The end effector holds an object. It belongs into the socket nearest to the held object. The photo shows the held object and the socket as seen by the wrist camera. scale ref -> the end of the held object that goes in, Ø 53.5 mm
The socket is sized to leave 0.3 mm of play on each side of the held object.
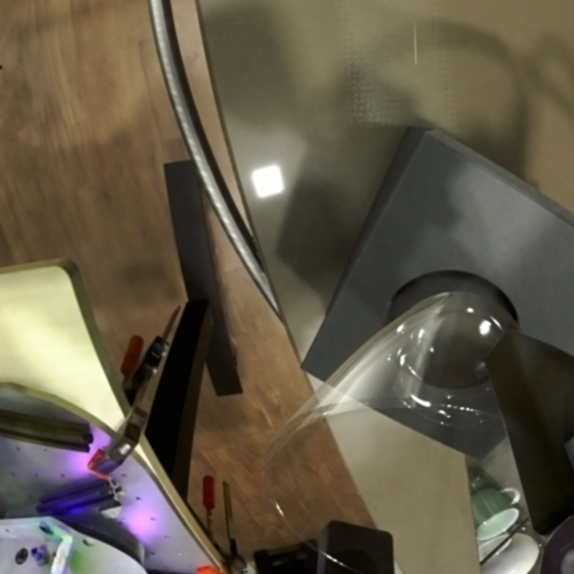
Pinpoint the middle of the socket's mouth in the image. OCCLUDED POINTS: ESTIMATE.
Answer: (450, 334)
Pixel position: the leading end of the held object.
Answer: (458, 346)
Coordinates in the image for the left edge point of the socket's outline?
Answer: (381, 326)
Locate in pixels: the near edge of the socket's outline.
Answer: (457, 270)
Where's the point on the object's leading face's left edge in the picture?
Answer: (396, 337)
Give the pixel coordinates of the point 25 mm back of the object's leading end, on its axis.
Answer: (451, 389)
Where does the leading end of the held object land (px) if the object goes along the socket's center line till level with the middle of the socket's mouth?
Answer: (459, 331)
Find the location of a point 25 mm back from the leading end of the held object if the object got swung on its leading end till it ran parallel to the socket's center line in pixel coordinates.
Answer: (453, 388)
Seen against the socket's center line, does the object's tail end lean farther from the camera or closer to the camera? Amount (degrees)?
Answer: 0°
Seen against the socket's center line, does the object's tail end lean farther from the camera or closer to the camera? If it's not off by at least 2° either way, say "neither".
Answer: neither
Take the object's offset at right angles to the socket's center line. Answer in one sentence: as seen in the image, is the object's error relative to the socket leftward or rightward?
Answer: Its error is rightward.
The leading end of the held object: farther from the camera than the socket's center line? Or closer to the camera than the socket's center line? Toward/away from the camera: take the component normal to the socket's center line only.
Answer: closer
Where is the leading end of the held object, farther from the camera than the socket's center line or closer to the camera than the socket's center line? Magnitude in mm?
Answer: 1.8 mm closer
